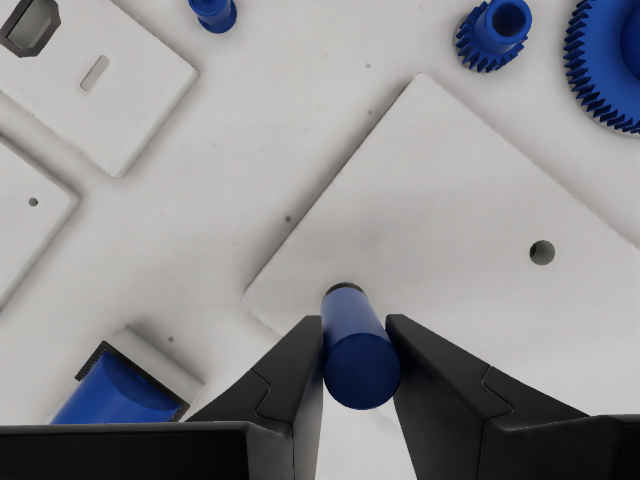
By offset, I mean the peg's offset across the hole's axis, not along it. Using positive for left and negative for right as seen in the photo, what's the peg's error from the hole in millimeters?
+1.0 mm
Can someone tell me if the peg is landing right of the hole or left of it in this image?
It's landing left of it.
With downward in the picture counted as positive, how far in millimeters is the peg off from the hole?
-2.9 mm
